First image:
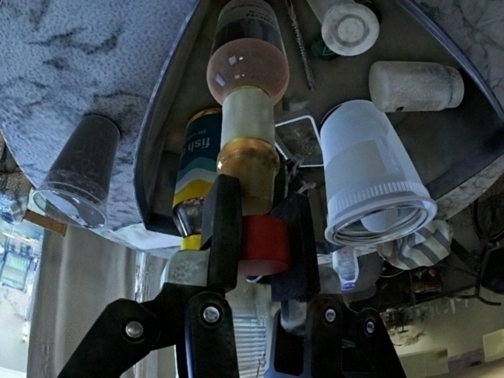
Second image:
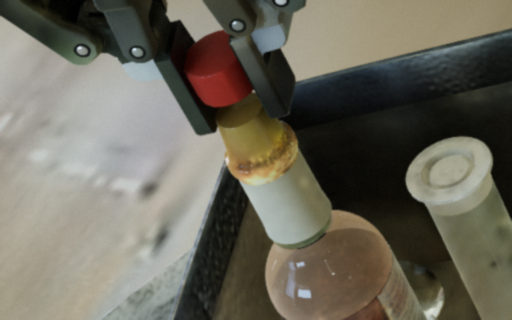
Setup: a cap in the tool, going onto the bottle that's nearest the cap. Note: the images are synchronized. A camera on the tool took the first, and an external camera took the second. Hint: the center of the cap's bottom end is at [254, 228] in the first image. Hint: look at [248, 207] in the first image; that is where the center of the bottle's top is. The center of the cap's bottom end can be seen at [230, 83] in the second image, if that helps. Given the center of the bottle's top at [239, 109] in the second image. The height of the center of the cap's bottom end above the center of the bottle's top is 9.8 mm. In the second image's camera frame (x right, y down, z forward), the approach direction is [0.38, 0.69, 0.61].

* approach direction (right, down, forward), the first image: [-0.02, -0.86, 0.51]
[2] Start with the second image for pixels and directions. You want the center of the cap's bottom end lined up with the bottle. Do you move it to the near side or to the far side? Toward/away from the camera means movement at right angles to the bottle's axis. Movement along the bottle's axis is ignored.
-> near side
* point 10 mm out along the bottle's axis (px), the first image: [249, 232]
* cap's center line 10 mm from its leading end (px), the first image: [254, 255]
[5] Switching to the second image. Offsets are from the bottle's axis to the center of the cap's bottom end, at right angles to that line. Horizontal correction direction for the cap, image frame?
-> left
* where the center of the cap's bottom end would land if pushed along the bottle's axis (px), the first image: [253, 204]
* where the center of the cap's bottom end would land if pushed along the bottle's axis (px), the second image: [241, 103]
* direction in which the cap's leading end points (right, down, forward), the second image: [0.39, 0.70, 0.60]
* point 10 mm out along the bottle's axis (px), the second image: [227, 89]
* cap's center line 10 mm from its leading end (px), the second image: [219, 62]
